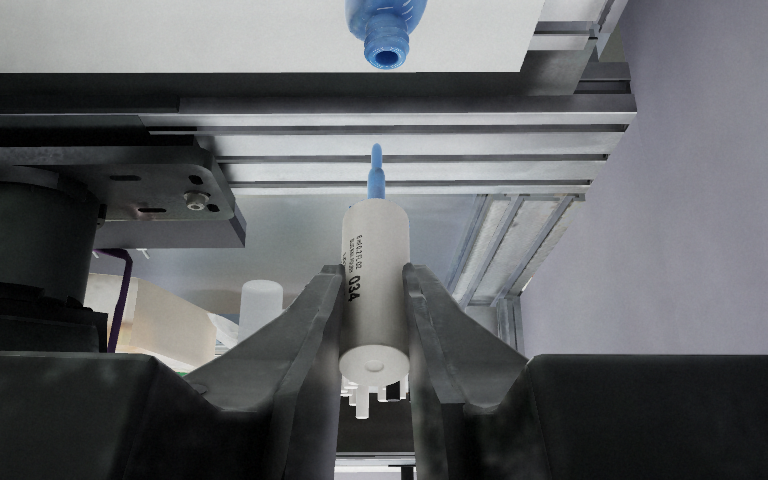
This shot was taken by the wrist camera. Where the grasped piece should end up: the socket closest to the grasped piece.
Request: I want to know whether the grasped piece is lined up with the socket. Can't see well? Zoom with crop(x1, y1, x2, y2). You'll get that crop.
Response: crop(280, 10, 580, 310)
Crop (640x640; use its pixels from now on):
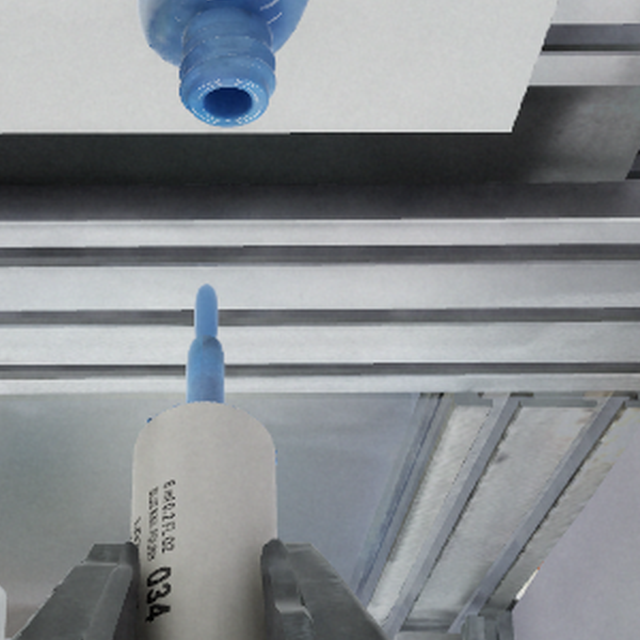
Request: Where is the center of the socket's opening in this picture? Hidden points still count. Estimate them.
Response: [227, 103]
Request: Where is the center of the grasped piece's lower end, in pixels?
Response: [206, 287]
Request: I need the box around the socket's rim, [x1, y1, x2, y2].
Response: [204, 88, 251, 118]
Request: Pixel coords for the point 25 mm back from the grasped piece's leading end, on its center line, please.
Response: [205, 405]
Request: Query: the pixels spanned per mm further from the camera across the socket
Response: 4.9
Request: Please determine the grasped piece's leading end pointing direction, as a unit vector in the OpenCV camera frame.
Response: [0.00, -0.68, 0.73]
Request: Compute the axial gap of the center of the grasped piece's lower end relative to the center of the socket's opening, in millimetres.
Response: 18.5
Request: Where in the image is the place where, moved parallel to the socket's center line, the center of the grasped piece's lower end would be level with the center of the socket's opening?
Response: [206, 172]
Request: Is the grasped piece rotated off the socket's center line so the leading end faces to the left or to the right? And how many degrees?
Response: 0°
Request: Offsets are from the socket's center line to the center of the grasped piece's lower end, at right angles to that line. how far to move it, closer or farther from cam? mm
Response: closer, 15.3 mm
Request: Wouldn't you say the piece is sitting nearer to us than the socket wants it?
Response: No
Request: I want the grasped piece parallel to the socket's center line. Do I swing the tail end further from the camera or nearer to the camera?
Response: further
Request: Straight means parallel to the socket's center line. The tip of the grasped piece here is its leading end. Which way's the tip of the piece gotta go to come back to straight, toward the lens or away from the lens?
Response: Toward
